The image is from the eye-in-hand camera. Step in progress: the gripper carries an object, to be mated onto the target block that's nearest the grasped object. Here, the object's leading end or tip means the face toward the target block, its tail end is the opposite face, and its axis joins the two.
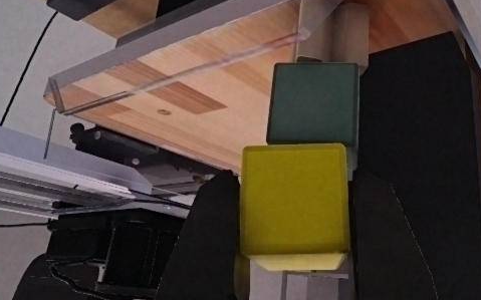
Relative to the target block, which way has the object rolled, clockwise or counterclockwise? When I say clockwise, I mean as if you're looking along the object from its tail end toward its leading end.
clockwise
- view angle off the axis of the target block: 74 degrees
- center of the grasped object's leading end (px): (297, 172)
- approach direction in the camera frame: [0.08, -0.93, 0.36]
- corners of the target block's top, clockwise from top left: (264, 143), (356, 145), (357, 171), (279, 168)

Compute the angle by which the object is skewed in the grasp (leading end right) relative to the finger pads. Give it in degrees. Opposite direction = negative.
0

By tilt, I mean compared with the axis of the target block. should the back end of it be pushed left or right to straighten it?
left

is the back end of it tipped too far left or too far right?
right

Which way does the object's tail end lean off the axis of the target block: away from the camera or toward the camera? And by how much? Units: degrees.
toward, 1 degree
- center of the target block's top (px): (314, 158)

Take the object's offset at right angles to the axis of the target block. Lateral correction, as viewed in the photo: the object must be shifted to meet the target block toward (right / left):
Right
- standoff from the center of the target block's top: 6.1 mm
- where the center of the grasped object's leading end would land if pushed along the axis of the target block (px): (298, 155)
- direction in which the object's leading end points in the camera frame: [-0.01, -0.92, 0.38]
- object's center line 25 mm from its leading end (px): (298, 249)
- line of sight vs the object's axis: 74 degrees
